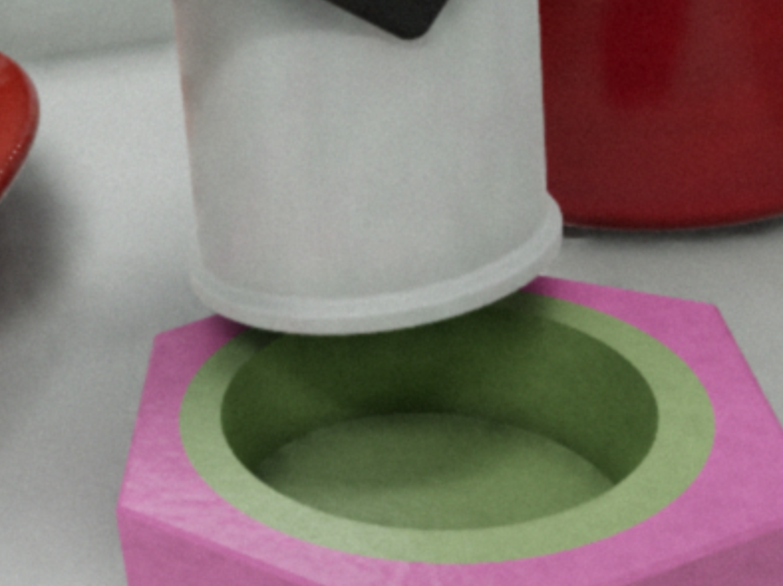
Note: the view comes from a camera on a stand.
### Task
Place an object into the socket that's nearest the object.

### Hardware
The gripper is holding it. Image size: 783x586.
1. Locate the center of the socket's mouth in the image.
[424, 401]
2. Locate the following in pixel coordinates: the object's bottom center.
[365, 251]
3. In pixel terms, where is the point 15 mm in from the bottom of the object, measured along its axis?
[357, 142]
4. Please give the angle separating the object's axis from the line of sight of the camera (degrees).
65
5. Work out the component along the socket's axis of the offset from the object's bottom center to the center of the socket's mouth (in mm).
8.0
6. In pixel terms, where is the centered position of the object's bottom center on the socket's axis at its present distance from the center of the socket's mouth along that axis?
[426, 343]
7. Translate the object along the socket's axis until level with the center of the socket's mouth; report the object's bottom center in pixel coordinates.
[365, 304]
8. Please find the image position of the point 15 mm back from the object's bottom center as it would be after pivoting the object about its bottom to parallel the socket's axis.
[364, 143]
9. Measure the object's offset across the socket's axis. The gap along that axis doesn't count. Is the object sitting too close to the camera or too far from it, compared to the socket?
Too far
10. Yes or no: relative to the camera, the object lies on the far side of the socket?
Yes
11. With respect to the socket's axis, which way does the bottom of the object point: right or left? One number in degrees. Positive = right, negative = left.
+4
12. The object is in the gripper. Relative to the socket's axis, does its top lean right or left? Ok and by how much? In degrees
4 degrees left
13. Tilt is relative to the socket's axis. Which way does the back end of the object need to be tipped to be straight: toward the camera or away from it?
The back end needs to be tipped toward the camera.
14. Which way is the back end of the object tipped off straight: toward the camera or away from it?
The back end is tipped away from the camera.
